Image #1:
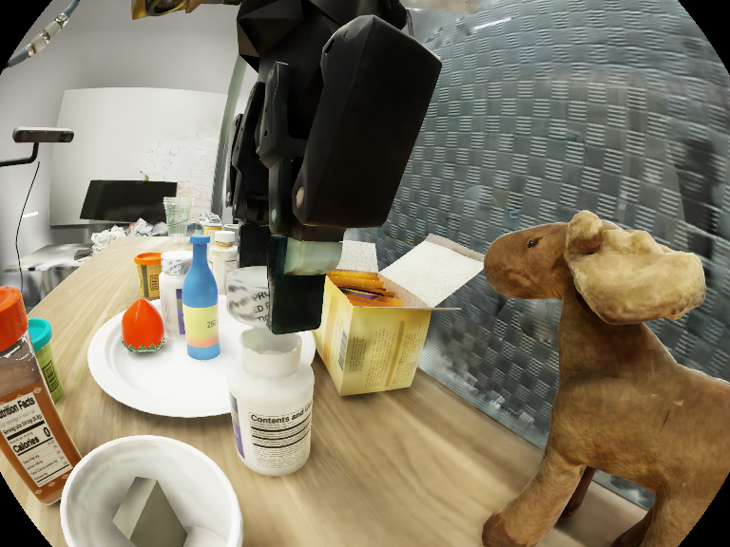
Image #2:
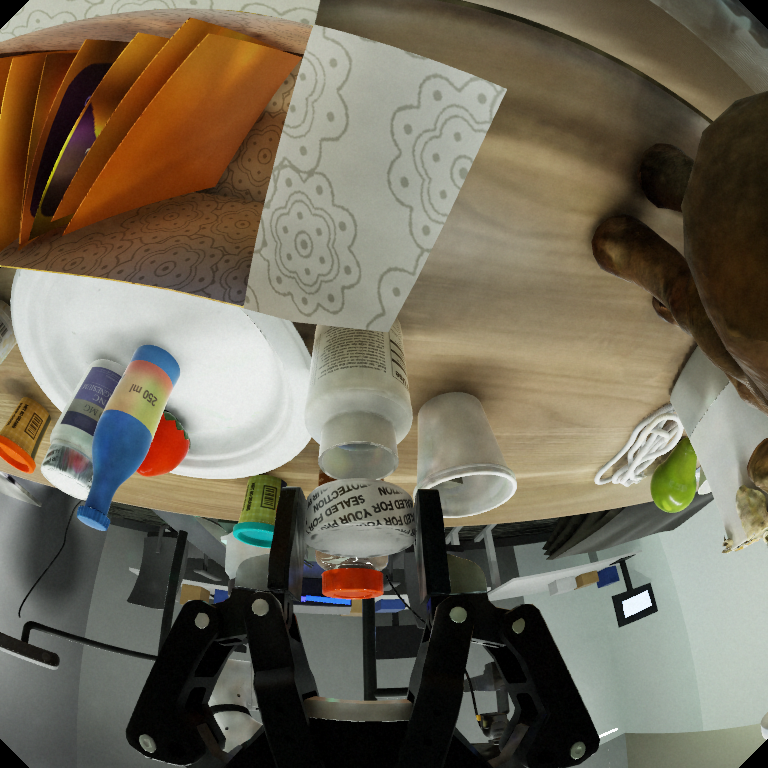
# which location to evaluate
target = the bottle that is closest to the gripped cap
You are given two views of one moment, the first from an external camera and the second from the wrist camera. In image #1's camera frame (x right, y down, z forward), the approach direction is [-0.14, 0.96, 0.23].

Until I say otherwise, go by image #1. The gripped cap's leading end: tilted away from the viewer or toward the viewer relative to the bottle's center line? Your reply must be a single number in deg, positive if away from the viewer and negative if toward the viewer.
-0.8

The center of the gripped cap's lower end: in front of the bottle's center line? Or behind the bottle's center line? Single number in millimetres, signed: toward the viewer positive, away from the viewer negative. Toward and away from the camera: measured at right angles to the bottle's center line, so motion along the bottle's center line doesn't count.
1.1
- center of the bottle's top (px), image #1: (270,338)
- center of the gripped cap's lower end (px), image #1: (267,311)
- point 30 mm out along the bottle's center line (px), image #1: (272,279)
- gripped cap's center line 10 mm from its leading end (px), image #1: (268,290)
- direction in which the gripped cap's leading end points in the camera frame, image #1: [-0.14, 0.97, 0.22]
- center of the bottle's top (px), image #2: (358,464)
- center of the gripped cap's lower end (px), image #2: (359,501)
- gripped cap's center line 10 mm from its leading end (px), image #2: (359,526)
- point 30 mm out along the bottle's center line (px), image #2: (359,537)
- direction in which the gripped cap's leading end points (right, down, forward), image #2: [-0.04, -0.72, 0.70]
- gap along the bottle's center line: 14.8 mm
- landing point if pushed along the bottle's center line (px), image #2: (359,467)
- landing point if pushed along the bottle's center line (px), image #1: (266,339)

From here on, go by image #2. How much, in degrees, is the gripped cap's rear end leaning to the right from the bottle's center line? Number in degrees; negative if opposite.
-0.6

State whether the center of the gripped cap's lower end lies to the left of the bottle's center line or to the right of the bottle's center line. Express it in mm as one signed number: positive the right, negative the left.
0.3
